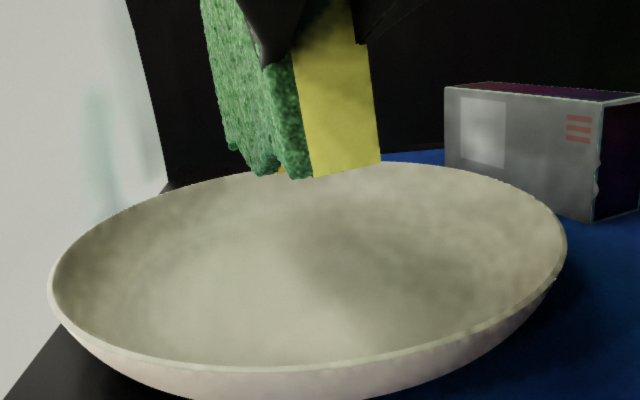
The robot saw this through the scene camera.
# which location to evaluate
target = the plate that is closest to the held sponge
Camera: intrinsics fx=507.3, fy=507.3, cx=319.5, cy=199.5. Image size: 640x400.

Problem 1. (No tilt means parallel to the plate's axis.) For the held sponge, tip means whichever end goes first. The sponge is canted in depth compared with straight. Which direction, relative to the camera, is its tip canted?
Toward the camera
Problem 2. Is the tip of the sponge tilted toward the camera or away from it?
toward
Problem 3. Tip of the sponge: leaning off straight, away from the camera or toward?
Toward
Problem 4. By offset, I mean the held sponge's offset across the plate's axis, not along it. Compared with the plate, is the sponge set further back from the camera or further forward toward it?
Further forward
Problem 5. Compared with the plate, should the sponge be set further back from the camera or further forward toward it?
Further back
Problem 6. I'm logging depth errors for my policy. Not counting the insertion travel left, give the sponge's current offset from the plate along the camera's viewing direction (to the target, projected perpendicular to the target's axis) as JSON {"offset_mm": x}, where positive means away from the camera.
{"offset_mm": -9.3}
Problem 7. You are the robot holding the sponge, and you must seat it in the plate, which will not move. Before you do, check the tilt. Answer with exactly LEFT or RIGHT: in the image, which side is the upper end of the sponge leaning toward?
LEFT
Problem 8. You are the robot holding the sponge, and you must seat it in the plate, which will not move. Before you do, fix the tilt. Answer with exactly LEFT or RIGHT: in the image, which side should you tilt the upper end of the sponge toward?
RIGHT
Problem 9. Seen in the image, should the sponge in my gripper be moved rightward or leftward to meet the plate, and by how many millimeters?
Rightward, 3.6 mm
